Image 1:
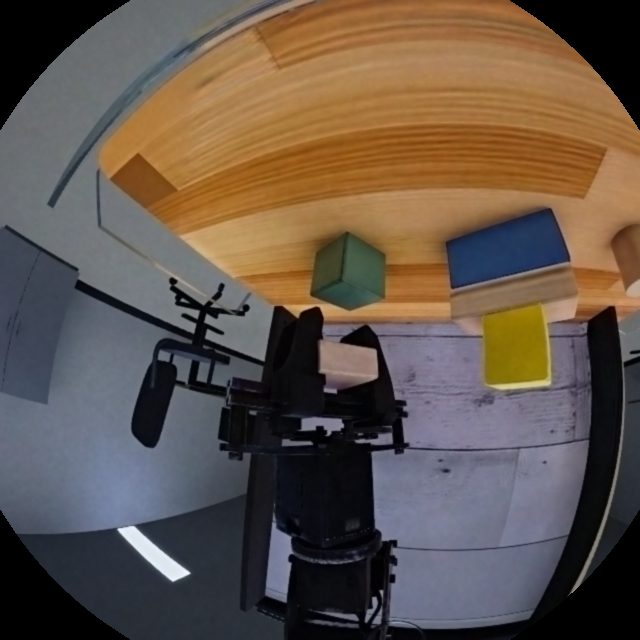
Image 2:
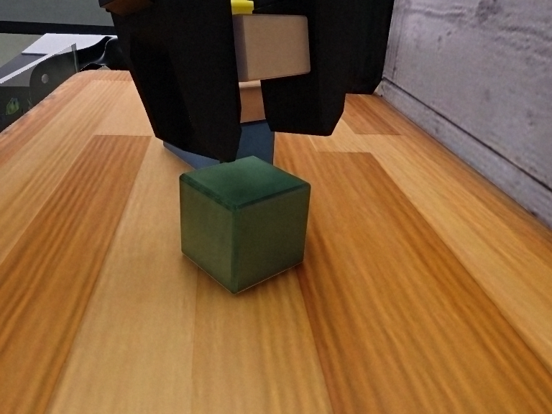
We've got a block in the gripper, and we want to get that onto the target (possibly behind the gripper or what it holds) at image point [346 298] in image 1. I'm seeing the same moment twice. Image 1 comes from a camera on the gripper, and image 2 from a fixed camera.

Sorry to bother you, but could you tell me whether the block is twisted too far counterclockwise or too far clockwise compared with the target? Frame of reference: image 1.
Counterclockwise
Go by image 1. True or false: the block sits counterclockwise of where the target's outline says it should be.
True.
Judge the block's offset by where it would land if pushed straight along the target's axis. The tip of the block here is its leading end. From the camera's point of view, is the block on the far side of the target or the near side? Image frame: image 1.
The near side
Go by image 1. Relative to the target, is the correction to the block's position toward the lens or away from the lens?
Away from the lens
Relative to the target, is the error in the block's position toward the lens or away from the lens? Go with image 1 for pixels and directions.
Toward the lens
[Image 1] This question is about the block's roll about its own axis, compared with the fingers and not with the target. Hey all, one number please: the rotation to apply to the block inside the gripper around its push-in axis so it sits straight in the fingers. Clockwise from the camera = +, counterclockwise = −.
9°
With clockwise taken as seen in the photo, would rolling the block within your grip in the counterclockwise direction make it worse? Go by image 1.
Yes
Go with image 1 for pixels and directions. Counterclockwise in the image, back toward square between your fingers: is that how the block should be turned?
No
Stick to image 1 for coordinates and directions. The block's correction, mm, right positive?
3 mm
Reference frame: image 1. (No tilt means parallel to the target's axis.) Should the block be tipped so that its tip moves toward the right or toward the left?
Its tip should move toward the right.
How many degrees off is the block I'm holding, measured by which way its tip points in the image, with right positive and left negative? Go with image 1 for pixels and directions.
-7°
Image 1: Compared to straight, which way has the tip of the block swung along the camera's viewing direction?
Away from the camera
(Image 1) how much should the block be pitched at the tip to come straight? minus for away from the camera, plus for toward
+9°
